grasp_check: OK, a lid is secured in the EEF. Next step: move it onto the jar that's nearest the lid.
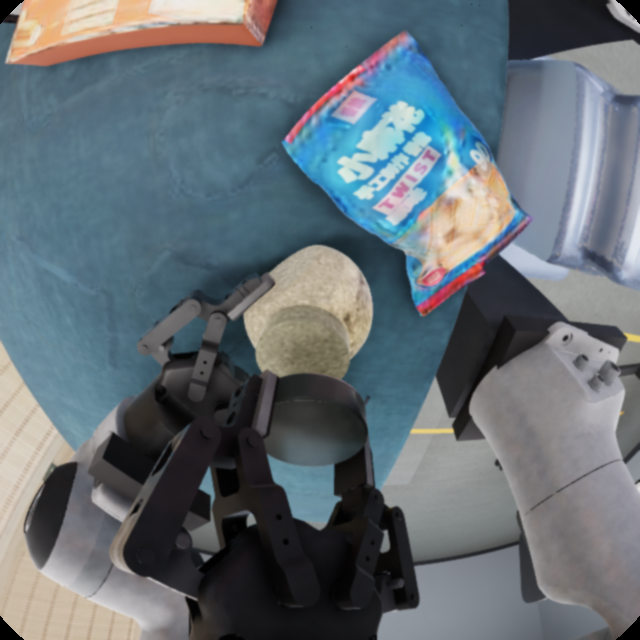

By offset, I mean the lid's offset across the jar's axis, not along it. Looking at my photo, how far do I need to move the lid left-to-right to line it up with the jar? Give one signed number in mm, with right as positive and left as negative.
-7.7 mm

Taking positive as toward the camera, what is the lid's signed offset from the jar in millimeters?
-15.6 mm
